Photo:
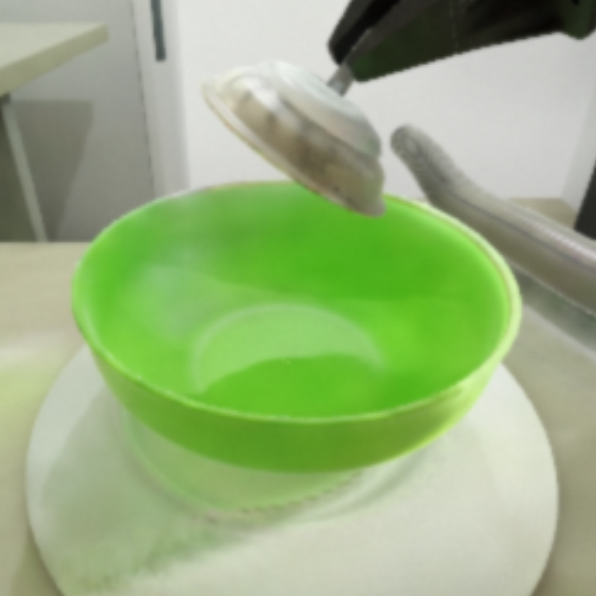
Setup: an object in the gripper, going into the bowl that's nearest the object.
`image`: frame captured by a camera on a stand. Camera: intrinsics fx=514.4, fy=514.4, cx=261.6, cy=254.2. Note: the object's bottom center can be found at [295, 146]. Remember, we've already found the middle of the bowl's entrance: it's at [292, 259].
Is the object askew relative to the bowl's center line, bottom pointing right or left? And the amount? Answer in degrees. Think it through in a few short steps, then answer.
Bottom at [295, 146]
30 mm back along its center line: [345, 75]
If it were straight, that would be at [298, 61]
The difference has a component of 48.0 px right
At about 2.92 px/mm, that's 48.0 / 2.92 = 16.4 mm
Its top leans asin(16.4 / 30) = 33° that way, so its bottom points left
Answer: 33 degrees left
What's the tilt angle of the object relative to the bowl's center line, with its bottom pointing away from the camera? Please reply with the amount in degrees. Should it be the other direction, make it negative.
-3
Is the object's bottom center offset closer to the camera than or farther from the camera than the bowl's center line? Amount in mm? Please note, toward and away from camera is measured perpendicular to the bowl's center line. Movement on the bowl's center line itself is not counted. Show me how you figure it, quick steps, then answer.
Bottom at [295, 146], bowl at [292, 259]
Gap along the axis ≈ 38.1 mm
Pushed straight in, it lands at [292, 237]
Its miss has a component of 22.0 px farther from the camera
Scale that way ≈ 1.24 px/mm
Offset = 22.0 / 1.24 = 17.7 mm
Answer: 17.7 mm farther
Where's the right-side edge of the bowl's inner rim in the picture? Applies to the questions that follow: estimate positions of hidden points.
[501, 266]
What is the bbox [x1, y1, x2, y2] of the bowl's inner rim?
[80, 182, 510, 416]
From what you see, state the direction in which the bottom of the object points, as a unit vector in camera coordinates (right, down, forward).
[-0.55, 0.73, 0.41]
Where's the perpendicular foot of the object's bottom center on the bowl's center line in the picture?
[295, 162]
